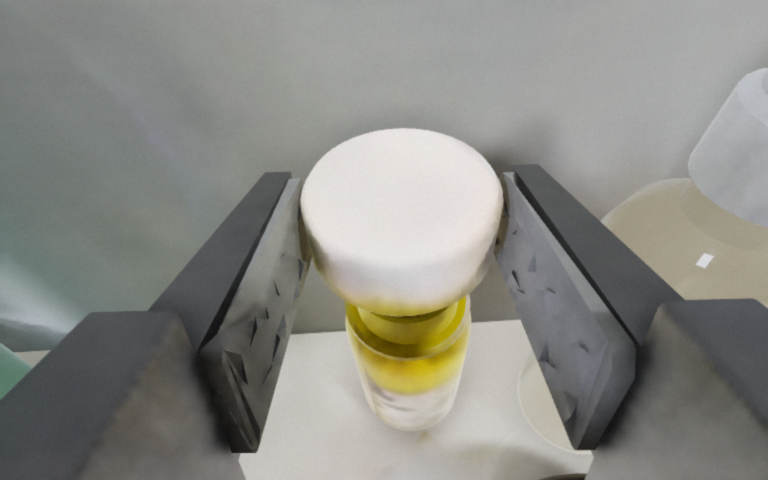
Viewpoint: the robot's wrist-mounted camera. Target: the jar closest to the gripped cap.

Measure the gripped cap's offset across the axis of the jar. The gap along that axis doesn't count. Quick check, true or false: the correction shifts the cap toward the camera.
False
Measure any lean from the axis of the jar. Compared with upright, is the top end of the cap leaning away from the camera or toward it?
away
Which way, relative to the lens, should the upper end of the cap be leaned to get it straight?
Toward the lens
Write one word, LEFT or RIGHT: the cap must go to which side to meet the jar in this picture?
RIGHT
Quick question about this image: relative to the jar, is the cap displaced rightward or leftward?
It's displaced leftward.
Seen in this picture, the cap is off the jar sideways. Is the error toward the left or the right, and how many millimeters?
Toward the left, 1 mm
